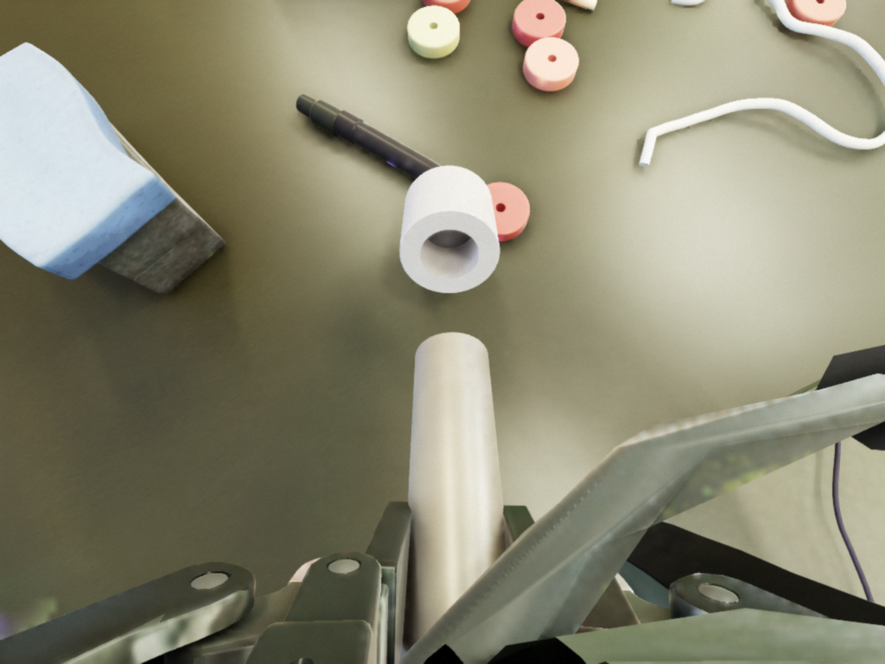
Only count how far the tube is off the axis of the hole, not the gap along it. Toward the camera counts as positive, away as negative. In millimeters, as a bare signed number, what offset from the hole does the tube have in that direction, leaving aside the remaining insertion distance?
8.9
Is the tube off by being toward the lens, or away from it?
Toward the lens, 8.9 mm.
